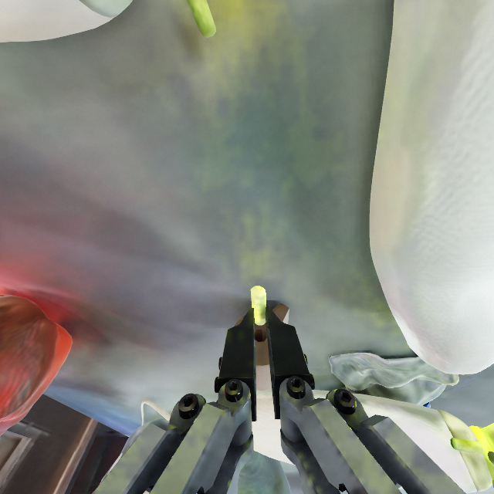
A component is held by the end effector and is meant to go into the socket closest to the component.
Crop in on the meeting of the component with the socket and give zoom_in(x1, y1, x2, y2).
zoom_in(220, 270, 320, 370)
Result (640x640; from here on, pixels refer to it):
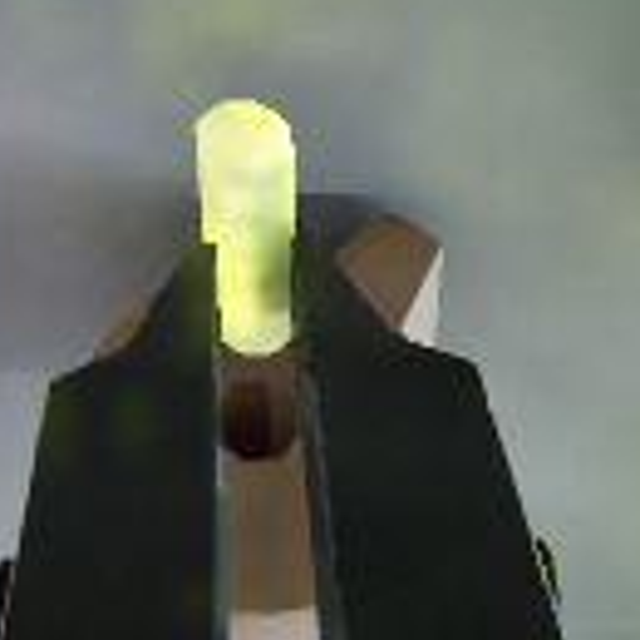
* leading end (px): [255, 328]
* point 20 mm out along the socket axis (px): [251, 308]

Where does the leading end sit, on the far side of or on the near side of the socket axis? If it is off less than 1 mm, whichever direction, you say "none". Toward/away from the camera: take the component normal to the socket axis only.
near side
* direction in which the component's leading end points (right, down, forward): [0.07, 0.82, 0.57]
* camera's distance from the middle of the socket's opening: 15.7 cm
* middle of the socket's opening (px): [256, 419]
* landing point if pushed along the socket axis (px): [259, 432]
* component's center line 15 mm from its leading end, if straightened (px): [251, 232]
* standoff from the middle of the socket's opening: 19.0 mm
